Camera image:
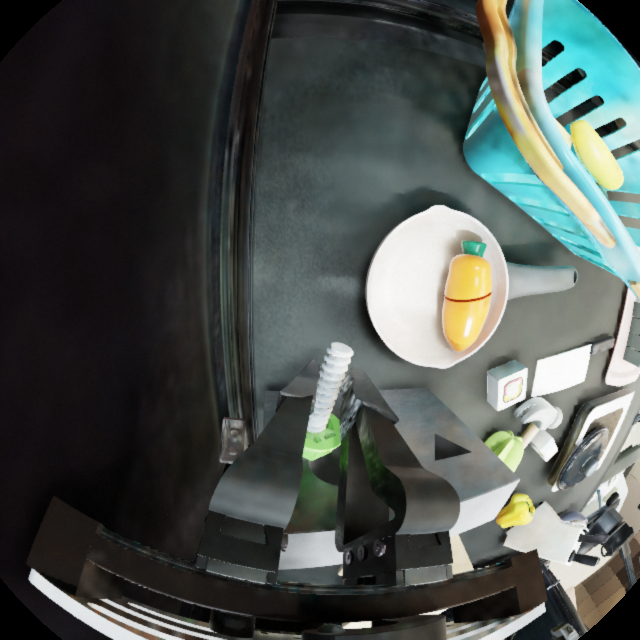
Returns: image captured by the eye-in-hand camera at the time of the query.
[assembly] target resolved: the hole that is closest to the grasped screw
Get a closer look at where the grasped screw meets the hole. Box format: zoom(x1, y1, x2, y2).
zoom(200, 290, 430, 520)
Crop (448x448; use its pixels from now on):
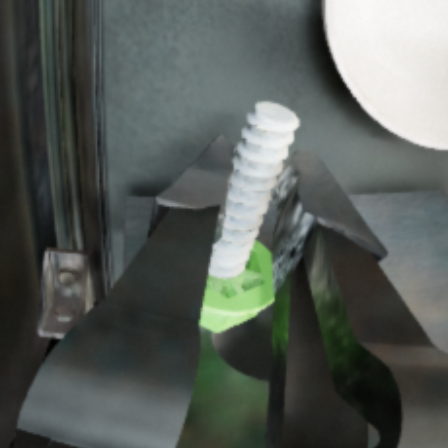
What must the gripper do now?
Tilt the grasped screw's back end 10 degrees left and 5 degrees away from the camera, pivoting on its leading end. Move the grasped screw 19 mm right and 1 mm towards the camera. Then guide it straight in.
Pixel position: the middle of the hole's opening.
(273, 337)
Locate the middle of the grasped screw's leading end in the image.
(210, 296)
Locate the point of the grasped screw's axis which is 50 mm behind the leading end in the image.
(262, 148)
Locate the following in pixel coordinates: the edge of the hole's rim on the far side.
(276, 299)
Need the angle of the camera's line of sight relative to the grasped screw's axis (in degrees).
45 degrees
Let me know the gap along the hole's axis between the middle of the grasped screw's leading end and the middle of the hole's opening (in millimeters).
11 mm
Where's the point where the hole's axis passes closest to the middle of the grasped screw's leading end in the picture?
(279, 308)
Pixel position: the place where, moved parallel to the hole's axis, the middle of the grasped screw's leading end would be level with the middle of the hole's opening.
(207, 325)
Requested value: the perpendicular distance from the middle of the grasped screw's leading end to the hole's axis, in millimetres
19 mm
